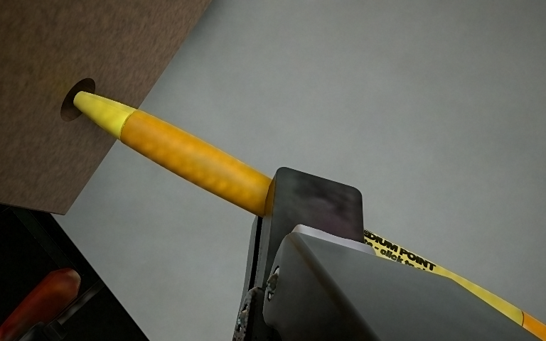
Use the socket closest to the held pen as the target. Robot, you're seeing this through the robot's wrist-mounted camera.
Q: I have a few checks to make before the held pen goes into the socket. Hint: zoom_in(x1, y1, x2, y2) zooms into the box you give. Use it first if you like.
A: zoom_in(30, 0, 240, 210)
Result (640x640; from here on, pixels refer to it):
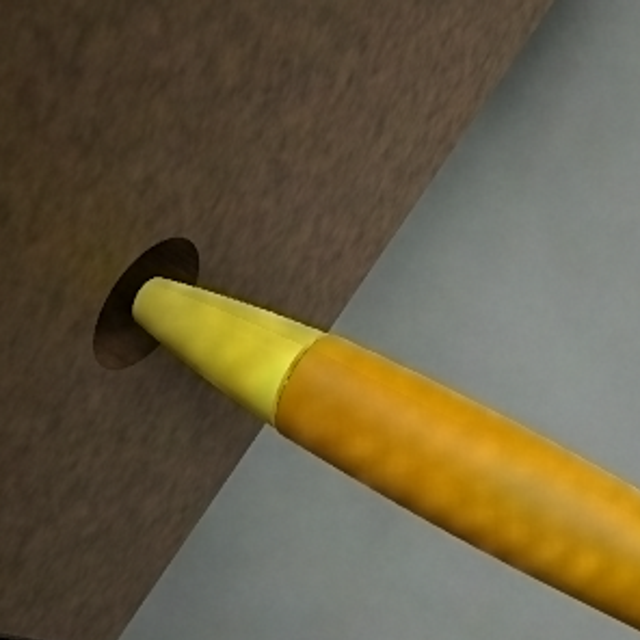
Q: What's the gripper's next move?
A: Swing the held pen's tail end 4° toward the bottom of the picture, pivoting on its leading end. Shift the held pen 1.7 mm further from the camera. Then guide it straight in.
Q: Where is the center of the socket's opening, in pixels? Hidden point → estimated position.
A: (147, 304)
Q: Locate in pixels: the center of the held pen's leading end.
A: (146, 298)
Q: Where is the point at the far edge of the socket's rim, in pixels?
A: (177, 323)
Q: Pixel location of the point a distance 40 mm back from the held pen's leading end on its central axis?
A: (563, 521)
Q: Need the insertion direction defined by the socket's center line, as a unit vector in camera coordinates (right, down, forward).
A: [-0.84, -0.53, 0.12]
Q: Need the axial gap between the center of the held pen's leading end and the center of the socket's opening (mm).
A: 0.4 mm
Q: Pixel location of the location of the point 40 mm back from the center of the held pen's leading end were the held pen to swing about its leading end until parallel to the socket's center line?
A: (542, 551)
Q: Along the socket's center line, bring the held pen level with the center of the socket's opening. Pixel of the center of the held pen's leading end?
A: (142, 295)
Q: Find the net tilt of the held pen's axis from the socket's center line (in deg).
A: 5°
